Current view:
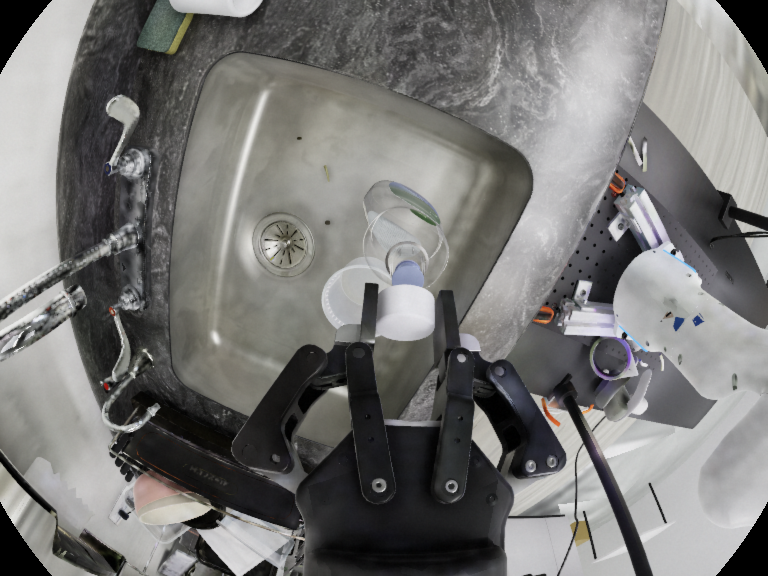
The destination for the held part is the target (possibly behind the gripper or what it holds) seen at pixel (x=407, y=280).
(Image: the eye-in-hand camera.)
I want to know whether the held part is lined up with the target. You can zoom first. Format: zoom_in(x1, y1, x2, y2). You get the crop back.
zoom_in(350, 260, 460, 370)
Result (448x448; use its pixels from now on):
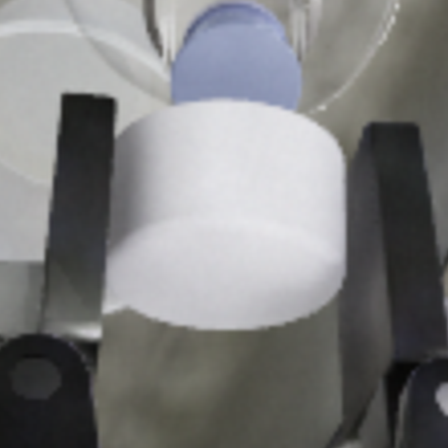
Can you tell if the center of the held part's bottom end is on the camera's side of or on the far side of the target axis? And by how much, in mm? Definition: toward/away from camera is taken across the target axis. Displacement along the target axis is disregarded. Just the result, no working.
Camera's side, 0.4 mm
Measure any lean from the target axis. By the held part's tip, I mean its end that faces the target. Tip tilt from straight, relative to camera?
31° toward the camera.
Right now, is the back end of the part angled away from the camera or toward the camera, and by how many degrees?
Away from the camera, 31 degrees
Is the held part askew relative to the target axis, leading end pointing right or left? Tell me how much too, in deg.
Right, 3 degrees
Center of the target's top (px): (235,85)
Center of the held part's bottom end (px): (225,165)
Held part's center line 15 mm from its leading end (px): (222,265)
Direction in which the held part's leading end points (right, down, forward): [0.05, -0.83, 0.55]
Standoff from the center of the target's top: 27.3 mm
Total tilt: 31 degrees
